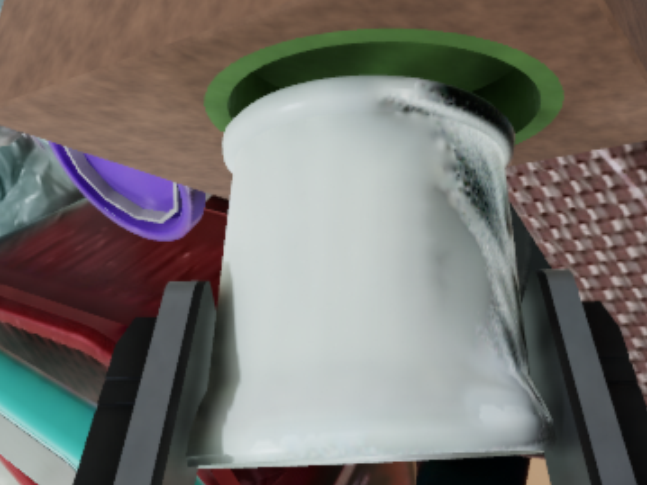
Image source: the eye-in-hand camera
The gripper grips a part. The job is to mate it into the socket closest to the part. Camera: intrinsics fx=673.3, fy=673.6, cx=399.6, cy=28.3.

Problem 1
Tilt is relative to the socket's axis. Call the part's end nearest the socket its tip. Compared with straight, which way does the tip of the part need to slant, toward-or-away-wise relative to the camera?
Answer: Toward the camera
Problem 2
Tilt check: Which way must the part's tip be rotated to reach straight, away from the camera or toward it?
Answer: The tip must be rotated 4° toward the camera.
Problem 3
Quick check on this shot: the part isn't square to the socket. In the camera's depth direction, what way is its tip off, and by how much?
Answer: Away from the camera, 4°
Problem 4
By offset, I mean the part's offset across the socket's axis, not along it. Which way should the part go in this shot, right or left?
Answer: It should go right.
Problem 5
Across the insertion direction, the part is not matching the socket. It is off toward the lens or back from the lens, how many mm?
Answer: Back from the lens, 9.2 mm.
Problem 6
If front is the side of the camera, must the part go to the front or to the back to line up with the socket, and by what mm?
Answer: To the front, 9.2 mm.
